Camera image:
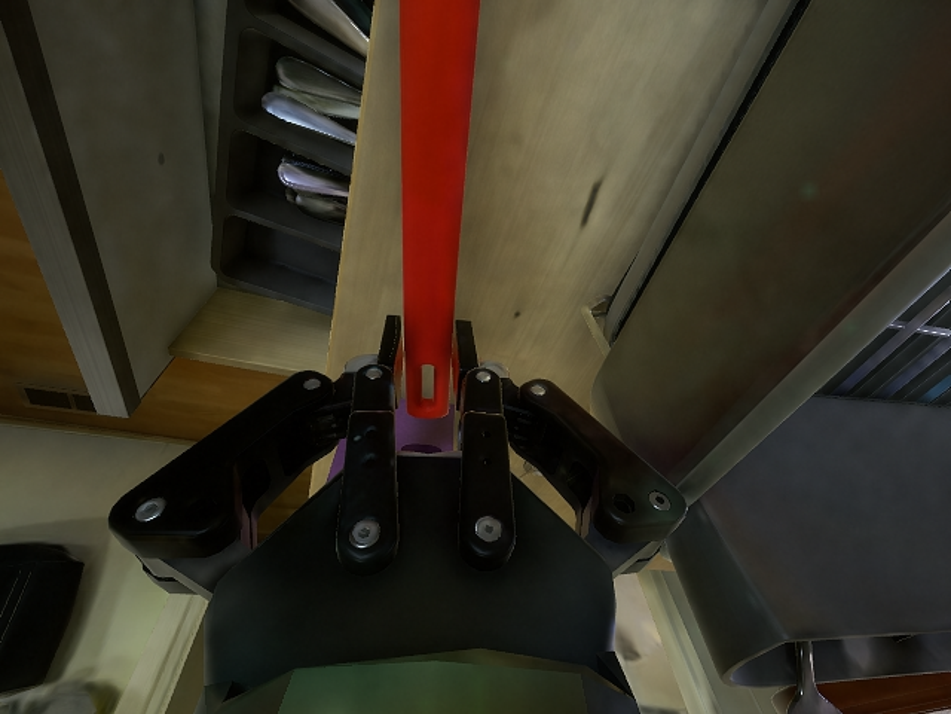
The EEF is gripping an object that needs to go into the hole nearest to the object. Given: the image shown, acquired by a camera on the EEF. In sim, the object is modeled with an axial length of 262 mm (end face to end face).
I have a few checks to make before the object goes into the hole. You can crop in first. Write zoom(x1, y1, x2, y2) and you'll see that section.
zoom(270, 250, 510, 490)
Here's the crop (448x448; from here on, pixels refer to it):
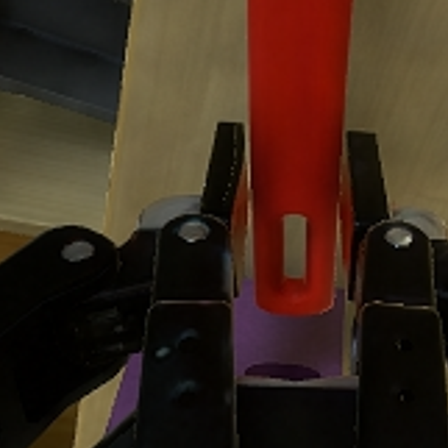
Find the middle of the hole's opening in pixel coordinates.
x=282, y=377
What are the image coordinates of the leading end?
x=293, y=307
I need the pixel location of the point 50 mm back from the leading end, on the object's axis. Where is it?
x=298, y=161
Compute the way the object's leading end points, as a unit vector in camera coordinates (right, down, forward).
[-0.10, 0.77, 0.63]
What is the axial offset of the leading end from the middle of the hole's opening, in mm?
32.3 mm
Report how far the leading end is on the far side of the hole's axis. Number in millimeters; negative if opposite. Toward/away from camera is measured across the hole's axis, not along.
-0.4
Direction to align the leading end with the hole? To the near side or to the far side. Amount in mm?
Far side, 0.4 mm
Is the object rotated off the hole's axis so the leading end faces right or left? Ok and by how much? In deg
Right, 3.3°
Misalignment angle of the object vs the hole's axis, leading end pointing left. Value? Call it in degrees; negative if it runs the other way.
-3.3
